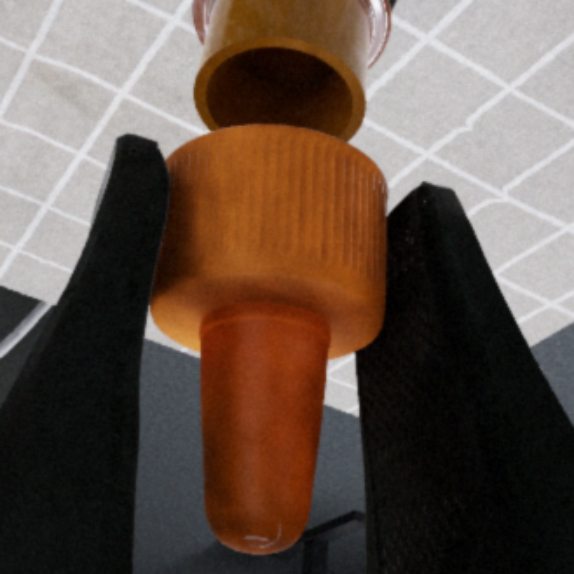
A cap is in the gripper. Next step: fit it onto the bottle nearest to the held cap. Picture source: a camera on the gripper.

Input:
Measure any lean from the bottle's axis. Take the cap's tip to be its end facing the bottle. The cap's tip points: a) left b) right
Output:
a
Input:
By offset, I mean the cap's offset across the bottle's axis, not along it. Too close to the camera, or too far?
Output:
Too far.
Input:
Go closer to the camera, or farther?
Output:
Closer.
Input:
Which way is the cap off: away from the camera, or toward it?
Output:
away
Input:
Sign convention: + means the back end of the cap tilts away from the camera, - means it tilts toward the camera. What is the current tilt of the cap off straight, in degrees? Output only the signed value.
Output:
+7
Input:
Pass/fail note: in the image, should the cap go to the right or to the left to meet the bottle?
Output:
To the left
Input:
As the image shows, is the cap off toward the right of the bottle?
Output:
Yes
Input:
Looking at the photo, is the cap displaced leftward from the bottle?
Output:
No
